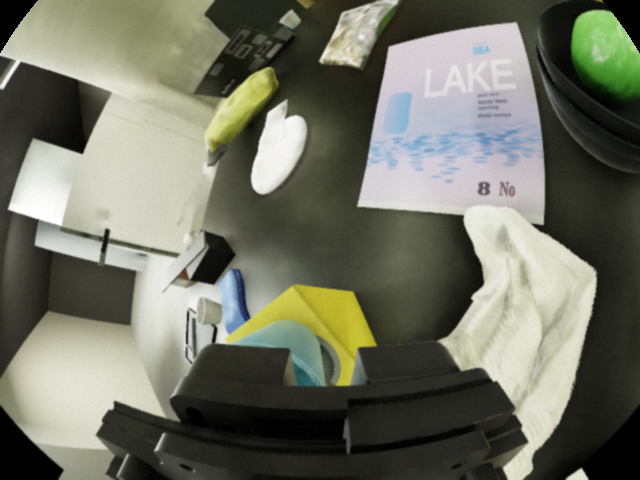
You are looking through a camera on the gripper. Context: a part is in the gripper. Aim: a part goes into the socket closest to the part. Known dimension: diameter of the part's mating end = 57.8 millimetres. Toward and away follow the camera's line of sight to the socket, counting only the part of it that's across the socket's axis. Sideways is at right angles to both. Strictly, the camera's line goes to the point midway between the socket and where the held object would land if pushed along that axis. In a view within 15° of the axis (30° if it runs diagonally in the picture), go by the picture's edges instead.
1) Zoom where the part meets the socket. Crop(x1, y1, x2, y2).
crop(180, 240, 360, 420)
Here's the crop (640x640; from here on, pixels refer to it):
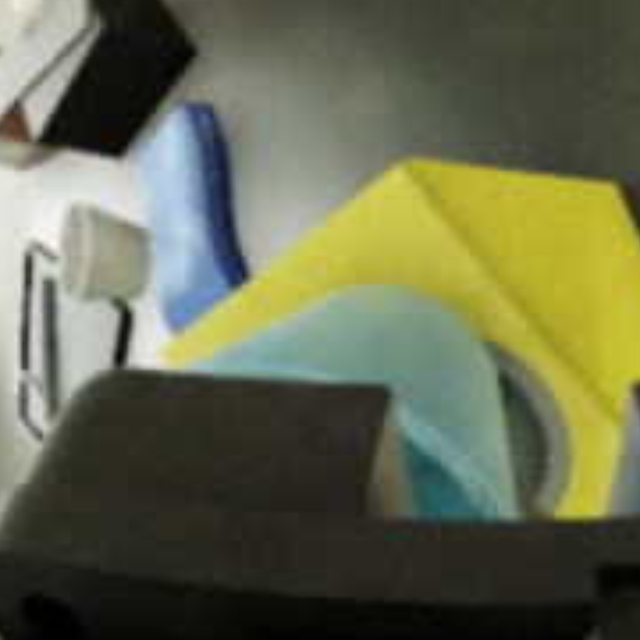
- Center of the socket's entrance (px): (430,457)
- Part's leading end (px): (387,387)
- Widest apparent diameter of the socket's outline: 235 px
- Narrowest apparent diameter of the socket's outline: 205 px
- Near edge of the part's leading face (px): (425,292)
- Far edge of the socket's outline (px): (390,546)
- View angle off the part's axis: 27 degrees
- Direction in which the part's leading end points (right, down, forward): [0.10, 0.00, 1.00]
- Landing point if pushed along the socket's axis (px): (389,383)
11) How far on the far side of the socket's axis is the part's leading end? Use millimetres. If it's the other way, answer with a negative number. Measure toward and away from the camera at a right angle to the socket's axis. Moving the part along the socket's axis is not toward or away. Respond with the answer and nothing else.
-14.4
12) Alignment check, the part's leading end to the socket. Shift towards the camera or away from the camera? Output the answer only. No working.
Away
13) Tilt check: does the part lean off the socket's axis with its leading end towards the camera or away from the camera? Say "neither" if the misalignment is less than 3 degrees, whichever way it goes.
Towards
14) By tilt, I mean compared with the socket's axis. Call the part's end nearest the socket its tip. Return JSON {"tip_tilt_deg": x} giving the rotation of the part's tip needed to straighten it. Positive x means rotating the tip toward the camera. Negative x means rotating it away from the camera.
{"tip_tilt_deg": -6}
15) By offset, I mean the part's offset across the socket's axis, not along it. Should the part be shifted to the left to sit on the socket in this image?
No
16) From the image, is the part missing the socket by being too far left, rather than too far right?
Yes
